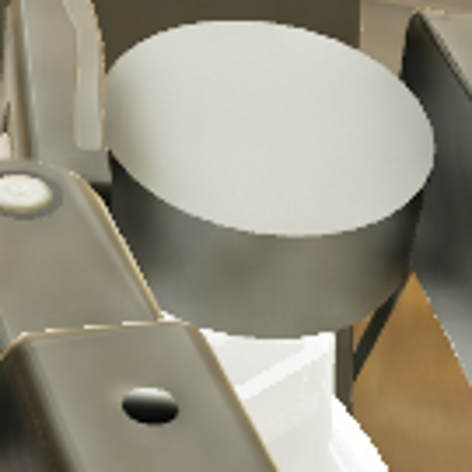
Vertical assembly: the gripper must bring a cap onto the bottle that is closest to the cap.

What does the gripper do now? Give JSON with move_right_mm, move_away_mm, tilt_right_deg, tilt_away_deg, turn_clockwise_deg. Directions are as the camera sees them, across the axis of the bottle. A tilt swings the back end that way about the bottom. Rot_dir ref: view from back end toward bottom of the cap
{"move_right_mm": -3.0, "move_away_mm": -7.0, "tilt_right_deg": -1, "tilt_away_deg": -4, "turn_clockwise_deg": 0}
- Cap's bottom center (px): [246, 221]
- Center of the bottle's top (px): [202, 289]
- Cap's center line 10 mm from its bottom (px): [261, 137]
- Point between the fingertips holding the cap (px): [241, 95]
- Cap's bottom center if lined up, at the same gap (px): [205, 271]
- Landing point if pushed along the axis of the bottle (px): [243, 239]
